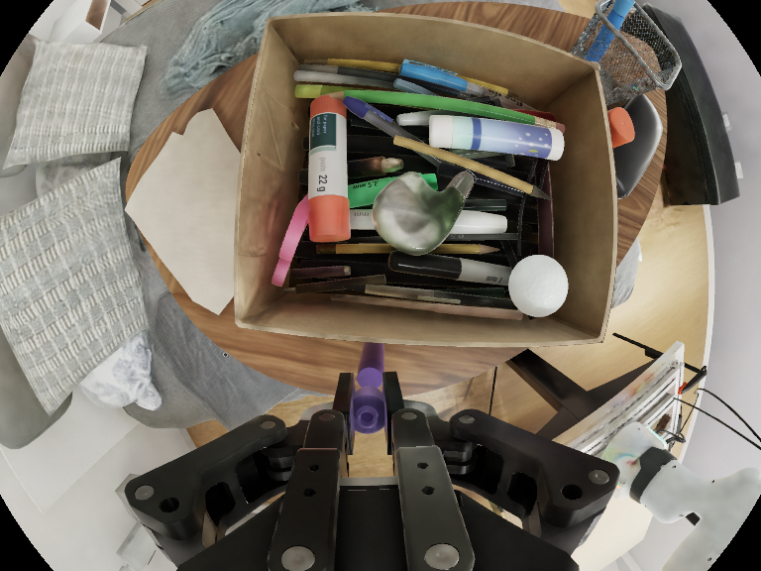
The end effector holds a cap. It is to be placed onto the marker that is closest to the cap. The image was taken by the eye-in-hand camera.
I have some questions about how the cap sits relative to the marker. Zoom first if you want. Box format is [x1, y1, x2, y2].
[300, 330, 440, 470]
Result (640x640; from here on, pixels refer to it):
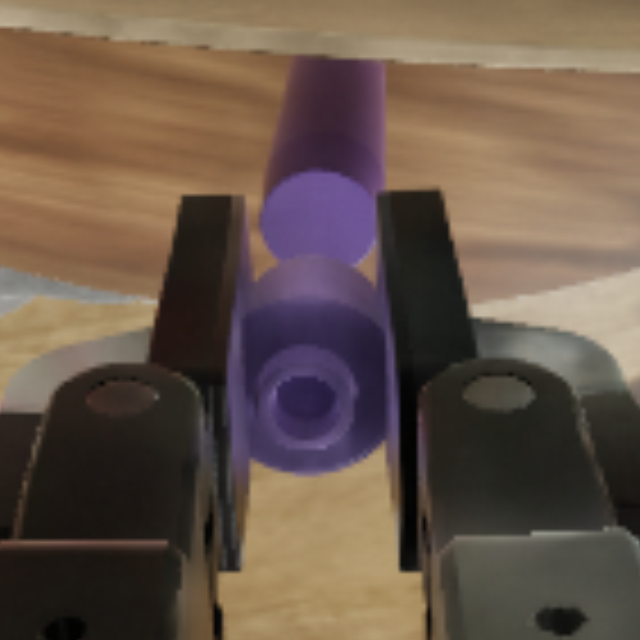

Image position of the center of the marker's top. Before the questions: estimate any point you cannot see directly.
[319, 224]

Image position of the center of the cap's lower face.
[313, 323]

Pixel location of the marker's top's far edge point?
[316, 278]

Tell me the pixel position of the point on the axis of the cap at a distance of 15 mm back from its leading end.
[311, 367]

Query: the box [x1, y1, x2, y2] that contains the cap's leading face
[239, 254, 387, 391]

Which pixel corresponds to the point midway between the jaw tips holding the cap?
[315, 277]

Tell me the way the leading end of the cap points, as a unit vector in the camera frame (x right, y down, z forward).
[-0.02, 0.09, 1.00]

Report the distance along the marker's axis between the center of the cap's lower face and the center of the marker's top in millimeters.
31.8 mm

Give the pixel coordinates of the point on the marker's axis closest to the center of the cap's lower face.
[313, 342]

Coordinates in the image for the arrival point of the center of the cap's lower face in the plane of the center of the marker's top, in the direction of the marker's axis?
[320, 208]

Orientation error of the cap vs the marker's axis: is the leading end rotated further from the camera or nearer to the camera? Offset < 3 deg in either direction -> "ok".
Further

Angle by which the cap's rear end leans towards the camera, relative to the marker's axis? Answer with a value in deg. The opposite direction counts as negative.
11

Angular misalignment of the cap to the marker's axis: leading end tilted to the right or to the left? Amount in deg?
0 deg

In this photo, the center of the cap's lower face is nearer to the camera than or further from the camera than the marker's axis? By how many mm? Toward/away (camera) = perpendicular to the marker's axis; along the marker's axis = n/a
2.4 mm nearer

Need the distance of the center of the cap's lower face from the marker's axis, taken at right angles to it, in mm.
2.4
